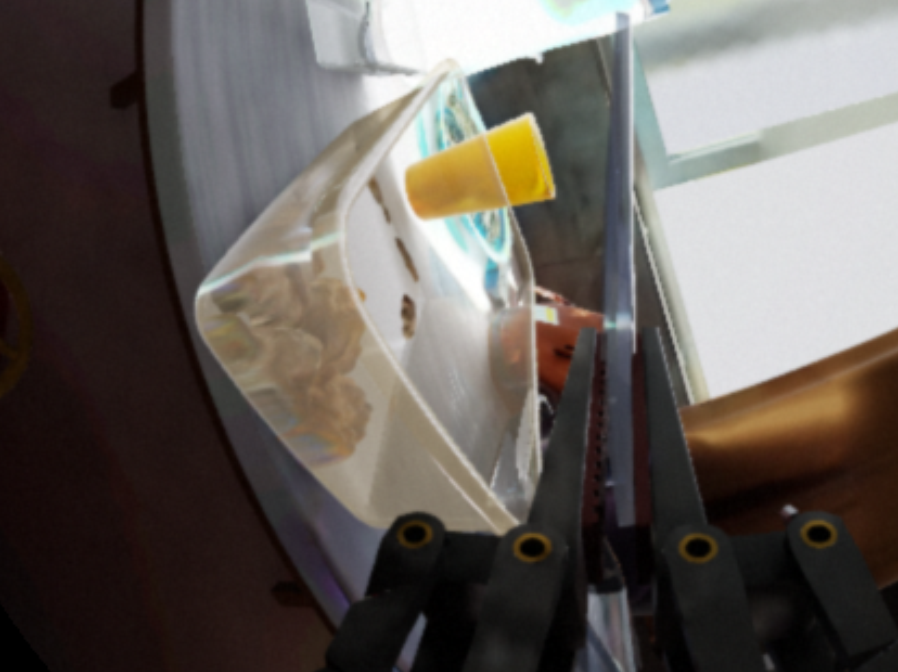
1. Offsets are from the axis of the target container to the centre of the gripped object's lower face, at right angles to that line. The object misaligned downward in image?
Yes
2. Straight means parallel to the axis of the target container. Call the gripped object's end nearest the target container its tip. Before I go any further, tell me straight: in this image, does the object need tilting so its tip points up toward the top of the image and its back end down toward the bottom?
No
